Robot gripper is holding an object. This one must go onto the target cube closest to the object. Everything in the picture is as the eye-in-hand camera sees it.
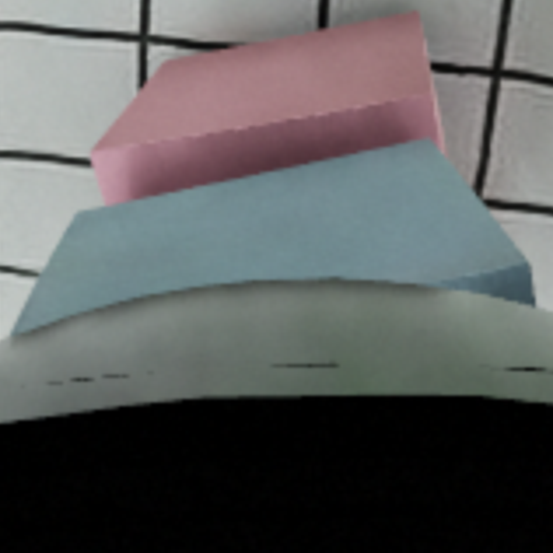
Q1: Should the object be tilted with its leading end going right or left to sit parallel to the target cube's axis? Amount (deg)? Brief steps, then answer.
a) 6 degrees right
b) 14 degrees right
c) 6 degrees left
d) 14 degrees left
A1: Leading end at (287, 340)
10 mm back along its center line: (289, 361)
If it were straight, that would be at (282, 367)
The difference has a component of 5.9 px right
At about 5.17 px/mm, that's 5.9 / 5.17 = 1.1 mm
Its rear end leans asin(1.1 / 10) = 6° that way, so its leading end points left
=> a
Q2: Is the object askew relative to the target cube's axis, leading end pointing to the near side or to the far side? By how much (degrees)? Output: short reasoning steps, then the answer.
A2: Leading end at (287, 340)
10 mm back along its center line: (289, 361)
If it were straight, that would be at (282, 367)
The difference has a component of 6.6 px to the near side
At about 4.24 px/mm, that's 6.6 / 4.24 = 1.6 mm
Its rear end leans asin(1.6 / 10) = 9° that way, so its leading end points to the far side
=> 9 degrees to the far side
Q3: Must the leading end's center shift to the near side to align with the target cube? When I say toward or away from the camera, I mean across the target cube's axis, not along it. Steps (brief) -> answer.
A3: Leading end at (287, 340), target cube at (291, 278)
Gap along the axis ≈ 12.8 mm
Pushed straight on, it lands at (293, 308)
Its miss has a component of 29.2 px to the far side
Scale that way ≈ 4.06 px/mm
Offset = 29.2 / 4.06 = 7.2 mm
=> Yes
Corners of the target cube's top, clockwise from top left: (86, 152), (433, 91), (482, 389), (172, 427)
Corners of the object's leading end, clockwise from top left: (73, 209), (428, 135), (479, 449), (161, 511)
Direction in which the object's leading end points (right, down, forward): [-0.01, -0.18, 0.98]
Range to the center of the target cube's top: 21.0 cm
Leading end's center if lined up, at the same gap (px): (285, 308)
